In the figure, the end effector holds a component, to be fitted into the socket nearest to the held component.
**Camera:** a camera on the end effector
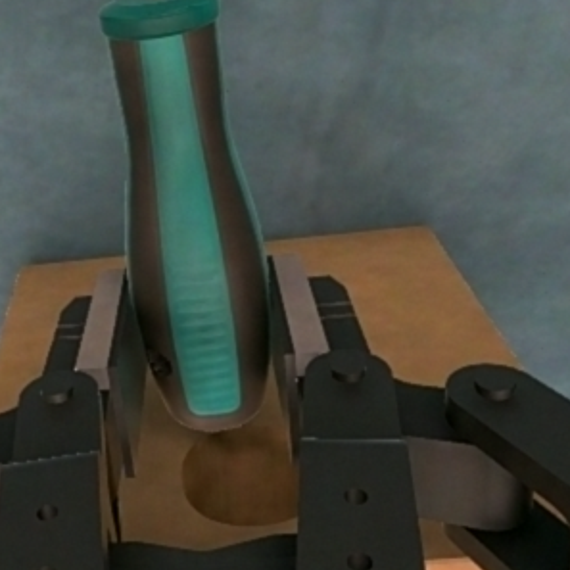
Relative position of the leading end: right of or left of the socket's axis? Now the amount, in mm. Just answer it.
Left, 5.6 mm

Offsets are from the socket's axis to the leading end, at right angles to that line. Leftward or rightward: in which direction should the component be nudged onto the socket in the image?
Rightward

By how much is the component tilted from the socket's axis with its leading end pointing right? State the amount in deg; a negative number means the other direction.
2
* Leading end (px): (217, 408)
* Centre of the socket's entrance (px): (250, 472)
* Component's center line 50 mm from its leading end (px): (183, 179)
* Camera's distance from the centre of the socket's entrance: 18.1 cm
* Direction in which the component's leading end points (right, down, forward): [0.17, 0.88, 0.45]
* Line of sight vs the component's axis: 51°

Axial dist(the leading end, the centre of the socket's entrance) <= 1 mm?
No
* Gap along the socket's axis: 17.9 mm
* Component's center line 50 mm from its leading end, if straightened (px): (194, 178)
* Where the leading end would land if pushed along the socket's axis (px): (224, 476)
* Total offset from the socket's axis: 5.6 mm
